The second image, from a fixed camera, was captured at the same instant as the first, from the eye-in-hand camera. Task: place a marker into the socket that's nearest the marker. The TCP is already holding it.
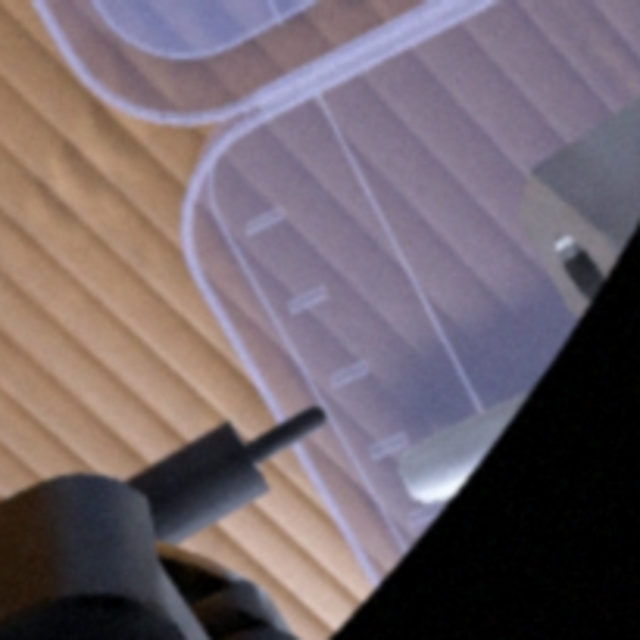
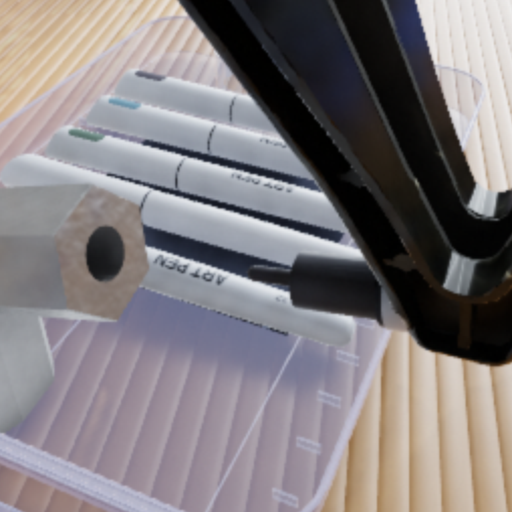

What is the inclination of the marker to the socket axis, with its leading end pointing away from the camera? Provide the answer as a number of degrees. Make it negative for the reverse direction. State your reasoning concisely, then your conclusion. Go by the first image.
If it were straight, the marker would be seen about 83° from end-on
It's seen about 88° from end-on
Its back end leans 88 - 83 = 5° further from the camera, so its leading end points nearer to the camera
=> -5

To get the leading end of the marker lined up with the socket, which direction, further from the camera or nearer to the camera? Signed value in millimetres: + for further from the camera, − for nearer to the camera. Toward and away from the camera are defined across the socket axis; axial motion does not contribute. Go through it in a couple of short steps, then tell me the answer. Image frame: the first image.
The first image: leading end at (325, 411), socket at (585, 274)
The second image: leading end at (248, 272), socket at (105, 253)
Let g be the gap along the axis, d the offset away from the first image's camera, and s the offset downward in the first image
s ≈ -3.0 mm
In the first image it looks 30.6 mm out along the axis: 0.96 g + 0.28 d = 30.6
In the second image it looks 2.8 mm across the axis (down is positive): 0.4 d - 0.92 s = 2.8
Solving: g = 31.8 mm, d = 0.1 mm
=> -0.1

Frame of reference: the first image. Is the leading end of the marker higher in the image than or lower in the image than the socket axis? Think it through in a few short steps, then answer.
Leading end at (325, 411), socket at (585, 274)
Gap along the axis ≈ 31.8 mm
Pushed straight in, it lands at (569, 252)
Its miss has a component of 27.3 px toward the top of the picture
Scale that way ≈ 9.13 px/mm
Offset = 27.3 / 9.13 = 3.0 mm
=> Higher

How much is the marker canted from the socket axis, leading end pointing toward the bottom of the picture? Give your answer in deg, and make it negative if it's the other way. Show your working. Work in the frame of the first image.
Leading end at (325, 411)
20 mm back along its center line: (168, 503)
If it were straight, that would be at (173, 511)
The difference has a component of 9.1 px toward the top of the picture
At about 9.02 px/mm, that's 9.1 / 9.02 = 1.0 mm
Its back end leans asin(1.0 / 20) = 3° that way, so its leading end points toward the bottom of the picture
=> 3

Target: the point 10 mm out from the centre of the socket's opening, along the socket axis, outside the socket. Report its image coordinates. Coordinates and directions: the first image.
(508, 324)

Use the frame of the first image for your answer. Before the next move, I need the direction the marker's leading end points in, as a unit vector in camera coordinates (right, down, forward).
[0.85, -0.51, -0.12]

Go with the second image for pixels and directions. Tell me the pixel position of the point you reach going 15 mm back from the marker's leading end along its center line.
(333, 282)

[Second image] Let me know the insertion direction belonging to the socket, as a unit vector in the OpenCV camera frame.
[-0.88, 0.04, 0.47]

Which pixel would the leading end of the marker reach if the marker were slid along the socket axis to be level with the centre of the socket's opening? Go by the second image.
(101, 268)
